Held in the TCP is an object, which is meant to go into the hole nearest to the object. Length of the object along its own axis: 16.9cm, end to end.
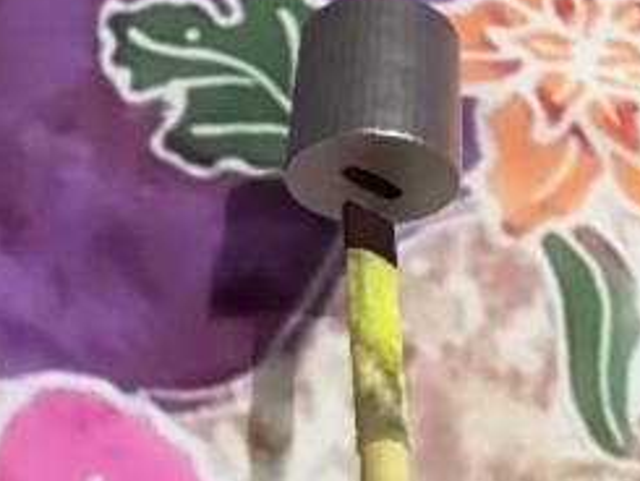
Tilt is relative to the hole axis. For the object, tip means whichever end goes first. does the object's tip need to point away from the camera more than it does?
no
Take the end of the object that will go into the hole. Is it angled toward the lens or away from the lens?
Away from the lens
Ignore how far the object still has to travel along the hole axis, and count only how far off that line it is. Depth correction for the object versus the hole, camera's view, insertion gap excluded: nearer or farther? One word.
nearer
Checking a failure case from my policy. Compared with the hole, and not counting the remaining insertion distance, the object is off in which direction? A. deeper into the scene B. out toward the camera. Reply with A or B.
A
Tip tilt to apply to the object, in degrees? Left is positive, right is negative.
-5°
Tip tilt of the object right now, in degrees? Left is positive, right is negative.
+5°
